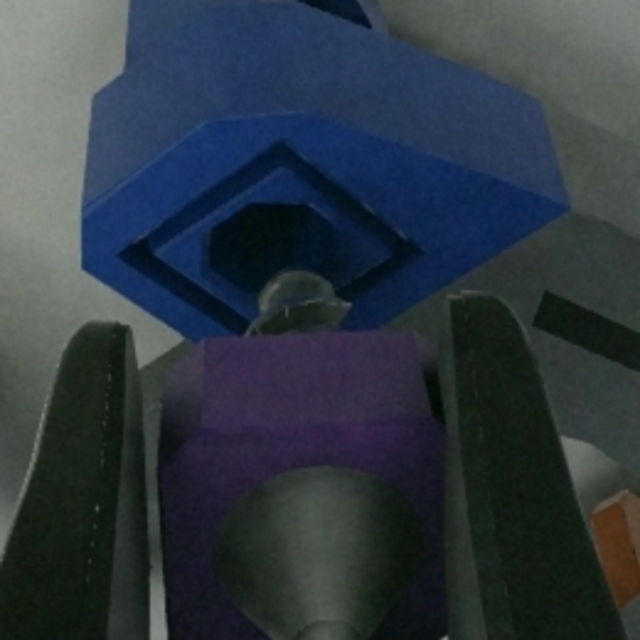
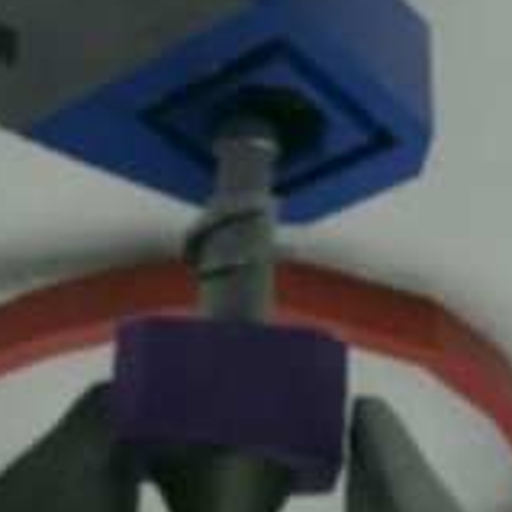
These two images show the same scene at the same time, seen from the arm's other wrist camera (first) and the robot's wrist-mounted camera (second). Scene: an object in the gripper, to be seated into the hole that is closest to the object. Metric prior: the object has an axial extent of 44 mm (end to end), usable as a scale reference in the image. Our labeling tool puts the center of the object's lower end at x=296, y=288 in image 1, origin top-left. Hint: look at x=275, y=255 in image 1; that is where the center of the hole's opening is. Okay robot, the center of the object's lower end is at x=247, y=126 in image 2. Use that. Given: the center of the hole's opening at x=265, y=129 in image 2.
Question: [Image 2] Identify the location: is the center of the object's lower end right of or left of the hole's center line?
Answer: left
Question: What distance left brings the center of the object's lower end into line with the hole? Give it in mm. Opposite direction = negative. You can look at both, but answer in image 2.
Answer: -1.9
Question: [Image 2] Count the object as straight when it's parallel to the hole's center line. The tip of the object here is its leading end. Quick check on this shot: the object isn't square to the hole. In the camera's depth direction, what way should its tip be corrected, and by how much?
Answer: Away from the camera, 17.1°
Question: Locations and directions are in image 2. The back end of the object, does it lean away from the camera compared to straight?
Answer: Yes
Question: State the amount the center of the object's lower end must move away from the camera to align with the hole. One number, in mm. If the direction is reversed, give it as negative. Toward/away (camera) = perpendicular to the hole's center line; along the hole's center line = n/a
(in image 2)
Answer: 2.5
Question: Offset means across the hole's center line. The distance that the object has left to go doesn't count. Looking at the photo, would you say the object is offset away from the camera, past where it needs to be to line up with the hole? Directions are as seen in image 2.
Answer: No
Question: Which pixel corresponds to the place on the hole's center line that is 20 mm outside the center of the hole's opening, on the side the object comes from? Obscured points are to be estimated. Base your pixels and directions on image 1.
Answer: x=285, y=438
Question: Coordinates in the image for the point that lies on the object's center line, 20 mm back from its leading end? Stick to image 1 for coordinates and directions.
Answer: x=307, y=422
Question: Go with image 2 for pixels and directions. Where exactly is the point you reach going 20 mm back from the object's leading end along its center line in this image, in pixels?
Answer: x=234, y=317
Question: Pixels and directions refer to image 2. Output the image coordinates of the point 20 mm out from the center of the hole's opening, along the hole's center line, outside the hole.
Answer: x=254, y=290
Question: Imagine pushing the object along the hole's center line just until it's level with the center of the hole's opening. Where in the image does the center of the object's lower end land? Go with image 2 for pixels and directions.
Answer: x=249, y=112
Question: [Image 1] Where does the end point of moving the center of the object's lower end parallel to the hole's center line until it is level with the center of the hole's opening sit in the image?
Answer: x=295, y=273
